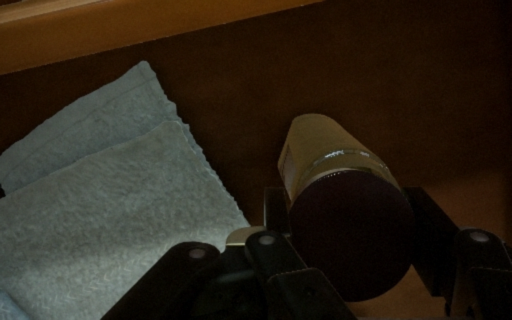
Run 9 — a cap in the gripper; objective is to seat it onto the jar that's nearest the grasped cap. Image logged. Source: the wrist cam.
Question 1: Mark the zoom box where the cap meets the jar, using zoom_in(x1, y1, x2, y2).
zoom_in(220, 100, 440, 320)
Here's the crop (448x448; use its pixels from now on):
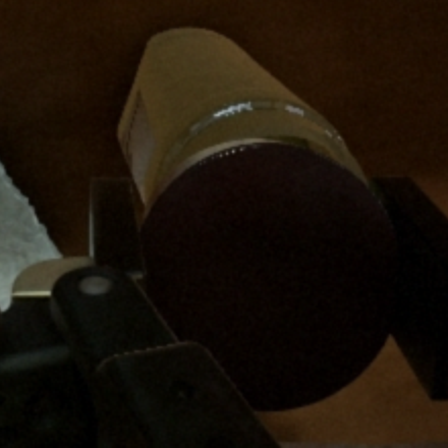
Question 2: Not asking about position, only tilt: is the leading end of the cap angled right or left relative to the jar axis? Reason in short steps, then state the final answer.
Leading end at (254, 265)
10 mm back along its center line: (265, 276)
If it were straight, that would be at (269, 291)
The difference has a component of 4.4 px left
At about 6.0 px/mm, that's 4.4 / 6.0 = 0.7 mm
Its rear end leans asin(0.7 / 10) = 4° that way, so its leading end points right
So: right
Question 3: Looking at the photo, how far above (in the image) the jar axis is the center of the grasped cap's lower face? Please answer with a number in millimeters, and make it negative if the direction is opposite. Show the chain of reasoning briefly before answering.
Leading end at (254, 265), jar at (272, 222)
Gap along the axis ≈ 12.9 mm
Pushed straight on, it lands at (236, 235)
Its miss has a component of 12.3 px toward the bottom of the picture
Scale that way ≈ 4.94 px/mm
Offset = 12.3 / 4.94 = 2.5 mm
So: -2.5
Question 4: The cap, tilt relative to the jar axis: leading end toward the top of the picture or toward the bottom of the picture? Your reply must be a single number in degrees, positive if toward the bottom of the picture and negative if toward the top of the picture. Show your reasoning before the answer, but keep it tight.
Leading end at (254, 265)
10 mm back along its center line: (265, 276)
If it were straight, that would be at (269, 291)
The difference has a component of 14.5 px toward the top of the picture
At about 5.56 px/mm, that's 14.5 / 5.56 = 2.6 mm
Its rear end leans asin(2.6 / 10) = 15° that way, so its leading end points toward the bottom of the picture
So: 15
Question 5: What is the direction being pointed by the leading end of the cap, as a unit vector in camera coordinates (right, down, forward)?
[0.01, -0.02, 1.00]
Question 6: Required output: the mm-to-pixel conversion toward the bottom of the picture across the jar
5.0
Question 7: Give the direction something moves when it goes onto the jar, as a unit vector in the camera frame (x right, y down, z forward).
[-0.07, -0.28, 0.96]
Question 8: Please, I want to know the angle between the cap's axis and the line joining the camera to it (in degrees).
15
